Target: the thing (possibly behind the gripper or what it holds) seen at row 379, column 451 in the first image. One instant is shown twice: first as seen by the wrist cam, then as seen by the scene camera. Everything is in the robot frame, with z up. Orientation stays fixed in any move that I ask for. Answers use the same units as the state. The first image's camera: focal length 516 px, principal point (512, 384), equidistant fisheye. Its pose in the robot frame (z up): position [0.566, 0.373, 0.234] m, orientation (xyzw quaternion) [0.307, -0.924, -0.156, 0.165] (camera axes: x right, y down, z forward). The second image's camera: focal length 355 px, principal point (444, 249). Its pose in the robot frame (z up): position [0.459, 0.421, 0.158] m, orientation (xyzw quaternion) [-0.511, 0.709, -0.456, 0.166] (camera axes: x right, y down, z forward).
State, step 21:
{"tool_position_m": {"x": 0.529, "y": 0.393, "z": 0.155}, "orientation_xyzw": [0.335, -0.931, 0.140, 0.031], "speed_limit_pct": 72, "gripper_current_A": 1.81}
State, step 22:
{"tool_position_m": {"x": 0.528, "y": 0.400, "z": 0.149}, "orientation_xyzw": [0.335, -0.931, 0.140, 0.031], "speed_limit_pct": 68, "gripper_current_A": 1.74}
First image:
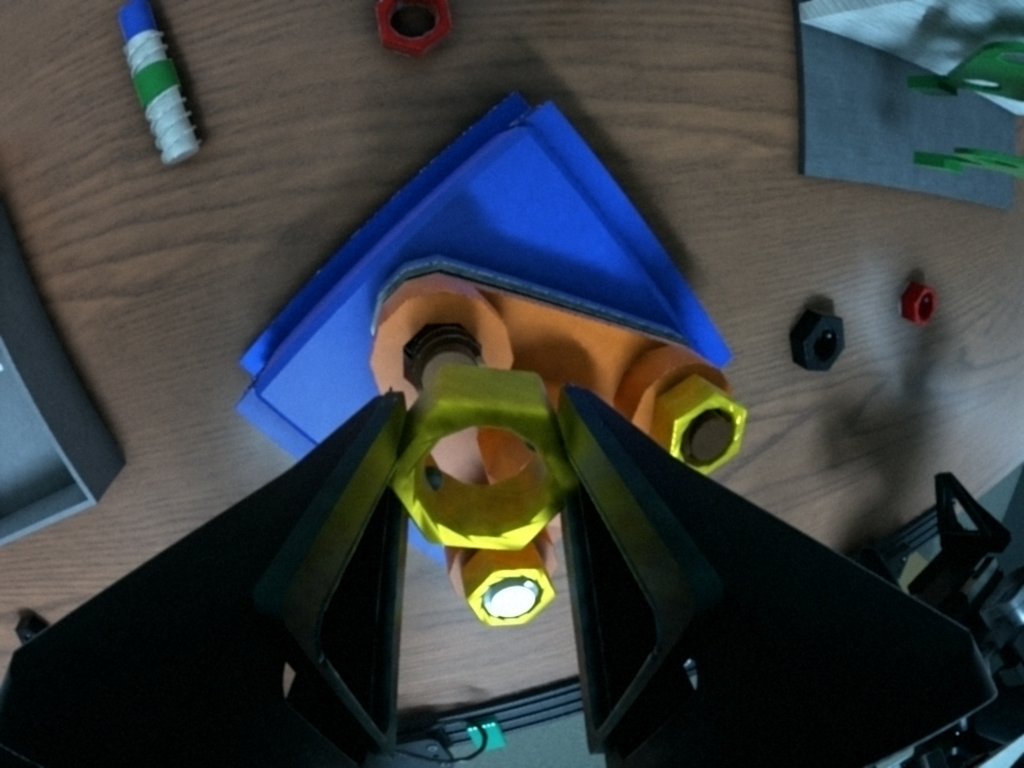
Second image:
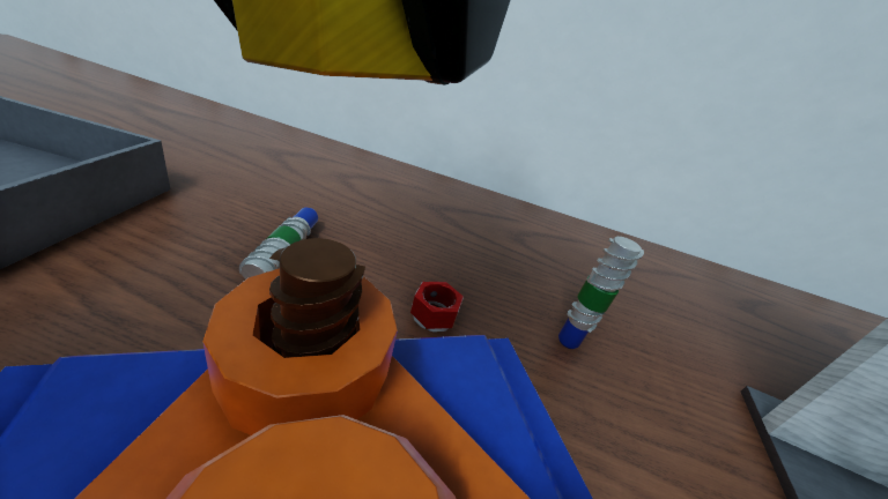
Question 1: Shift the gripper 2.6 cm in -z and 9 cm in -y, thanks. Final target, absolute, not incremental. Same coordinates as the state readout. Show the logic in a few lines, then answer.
Now at {"x": 0.528, "y": 0.400, "z": 0.149}
Move by {"x": 0.000, "y": -0.090, "z": -0.026}
x: 0.528 + 0.000 = 0.528
y: 0.400 - 0.090 = 0.310
z: 0.149 - 0.026 = 0.123
Answer: {"x": 0.528, "y": 0.310, "z": 0.123}
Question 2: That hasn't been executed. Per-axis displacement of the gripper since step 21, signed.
{"x": -0.001, "y": 0.007, "z": -0.006}
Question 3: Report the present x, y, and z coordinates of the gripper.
{"x": 0.528, "y": 0.400, "z": 0.149}
